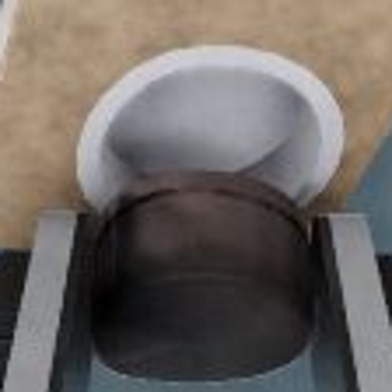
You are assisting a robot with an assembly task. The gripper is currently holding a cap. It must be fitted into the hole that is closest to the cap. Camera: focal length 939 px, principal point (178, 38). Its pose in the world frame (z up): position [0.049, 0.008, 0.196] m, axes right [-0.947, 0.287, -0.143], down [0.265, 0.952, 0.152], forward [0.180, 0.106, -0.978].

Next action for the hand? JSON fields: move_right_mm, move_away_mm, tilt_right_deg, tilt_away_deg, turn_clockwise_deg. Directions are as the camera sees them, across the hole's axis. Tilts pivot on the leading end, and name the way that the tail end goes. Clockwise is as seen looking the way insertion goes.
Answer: {"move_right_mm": 3.6, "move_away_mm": -10.3, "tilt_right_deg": 8, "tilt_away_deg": -6, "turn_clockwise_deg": 0}
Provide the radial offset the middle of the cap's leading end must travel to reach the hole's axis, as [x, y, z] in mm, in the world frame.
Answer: [-5.3, -8.3, 4.6]
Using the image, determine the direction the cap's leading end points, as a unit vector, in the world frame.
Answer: [-0.05, -0.60, -0.80]
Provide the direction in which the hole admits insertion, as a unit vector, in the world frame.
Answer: [0.10, -0.53, -0.84]
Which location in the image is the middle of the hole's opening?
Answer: (209, 154)
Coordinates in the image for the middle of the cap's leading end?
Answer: (199, 232)
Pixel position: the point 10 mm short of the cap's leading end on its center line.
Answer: (200, 293)
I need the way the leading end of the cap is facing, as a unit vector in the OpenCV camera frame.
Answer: [0.00, -0.70, 0.71]
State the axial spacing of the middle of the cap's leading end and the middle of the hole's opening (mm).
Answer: 5
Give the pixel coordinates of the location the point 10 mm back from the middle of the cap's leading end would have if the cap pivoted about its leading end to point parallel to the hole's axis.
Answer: (209, 288)
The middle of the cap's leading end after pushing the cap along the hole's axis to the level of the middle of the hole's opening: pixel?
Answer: (194, 207)
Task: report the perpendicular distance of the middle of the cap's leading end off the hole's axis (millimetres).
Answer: 11
